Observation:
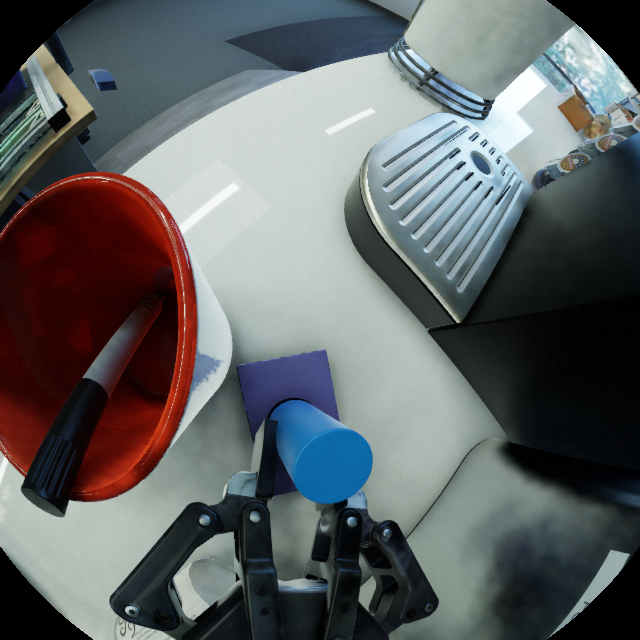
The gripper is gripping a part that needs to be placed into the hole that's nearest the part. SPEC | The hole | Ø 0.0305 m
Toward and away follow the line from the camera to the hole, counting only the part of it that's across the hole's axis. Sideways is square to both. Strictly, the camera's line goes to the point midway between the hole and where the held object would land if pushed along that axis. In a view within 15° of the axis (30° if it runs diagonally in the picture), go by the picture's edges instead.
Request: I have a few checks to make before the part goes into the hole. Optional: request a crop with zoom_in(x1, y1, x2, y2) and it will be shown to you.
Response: zoom_in(250, 370, 360, 480)
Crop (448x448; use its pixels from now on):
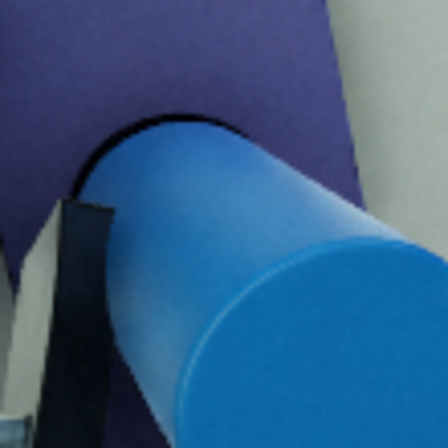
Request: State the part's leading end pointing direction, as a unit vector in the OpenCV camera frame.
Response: [-0.31, 0.11, 0.94]
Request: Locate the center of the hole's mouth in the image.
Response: [178, 221]
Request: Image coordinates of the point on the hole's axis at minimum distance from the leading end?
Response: [182, 230]
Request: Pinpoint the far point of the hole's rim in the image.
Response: [224, 312]
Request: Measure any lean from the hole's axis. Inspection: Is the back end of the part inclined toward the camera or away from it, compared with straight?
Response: The back end is inclined 2.8° away from the camera.
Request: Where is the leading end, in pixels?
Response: [182, 228]
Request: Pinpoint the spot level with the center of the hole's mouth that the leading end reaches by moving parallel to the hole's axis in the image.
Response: [178, 219]
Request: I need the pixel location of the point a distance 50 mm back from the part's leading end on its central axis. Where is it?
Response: [309, 366]
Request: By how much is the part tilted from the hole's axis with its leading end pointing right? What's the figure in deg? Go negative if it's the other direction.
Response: -5.1
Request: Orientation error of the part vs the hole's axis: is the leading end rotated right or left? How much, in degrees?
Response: left, 5.1 deg
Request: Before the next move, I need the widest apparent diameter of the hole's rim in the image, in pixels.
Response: 221 px
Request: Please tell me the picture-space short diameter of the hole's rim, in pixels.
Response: 209 px
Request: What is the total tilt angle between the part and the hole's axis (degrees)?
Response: 5.8 deg
